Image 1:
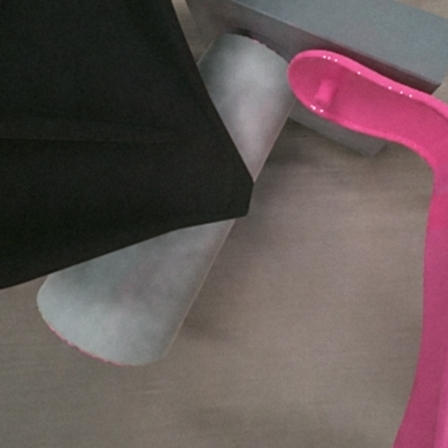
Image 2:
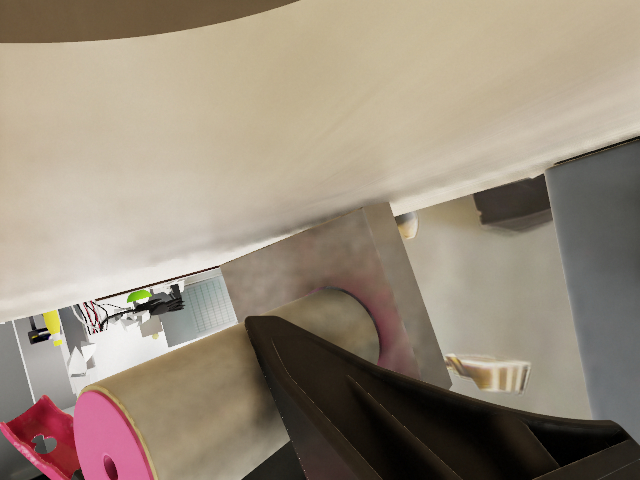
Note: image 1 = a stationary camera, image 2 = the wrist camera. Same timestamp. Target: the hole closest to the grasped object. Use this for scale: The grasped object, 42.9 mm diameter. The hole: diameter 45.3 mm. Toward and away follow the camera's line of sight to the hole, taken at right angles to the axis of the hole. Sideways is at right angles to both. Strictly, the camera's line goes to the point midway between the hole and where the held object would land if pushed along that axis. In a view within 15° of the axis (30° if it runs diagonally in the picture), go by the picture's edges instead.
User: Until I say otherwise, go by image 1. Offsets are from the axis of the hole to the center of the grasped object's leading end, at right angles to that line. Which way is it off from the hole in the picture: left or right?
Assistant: Left
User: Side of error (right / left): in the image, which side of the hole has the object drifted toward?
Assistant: Left
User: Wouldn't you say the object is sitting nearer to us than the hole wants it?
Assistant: No
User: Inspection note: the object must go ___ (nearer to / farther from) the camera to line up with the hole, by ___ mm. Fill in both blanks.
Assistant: Nearer to, 0.8 mm
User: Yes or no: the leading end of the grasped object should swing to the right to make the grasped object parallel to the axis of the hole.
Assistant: yes
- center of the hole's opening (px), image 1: (263, 64)
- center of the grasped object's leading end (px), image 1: (257, 65)
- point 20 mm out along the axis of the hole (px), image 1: (239, 102)
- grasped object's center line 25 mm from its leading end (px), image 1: (228, 114)
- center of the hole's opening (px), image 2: (335, 335)
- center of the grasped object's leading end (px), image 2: (337, 336)
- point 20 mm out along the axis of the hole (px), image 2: (308, 352)
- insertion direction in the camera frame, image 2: [0.57, -0.16, 0.80]
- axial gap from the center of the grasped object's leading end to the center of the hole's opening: 1.4 mm
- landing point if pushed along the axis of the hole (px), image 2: (339, 335)
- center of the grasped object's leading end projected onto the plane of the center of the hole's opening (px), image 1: (259, 63)
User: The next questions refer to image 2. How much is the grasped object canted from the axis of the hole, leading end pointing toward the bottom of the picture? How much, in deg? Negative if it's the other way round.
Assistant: +1
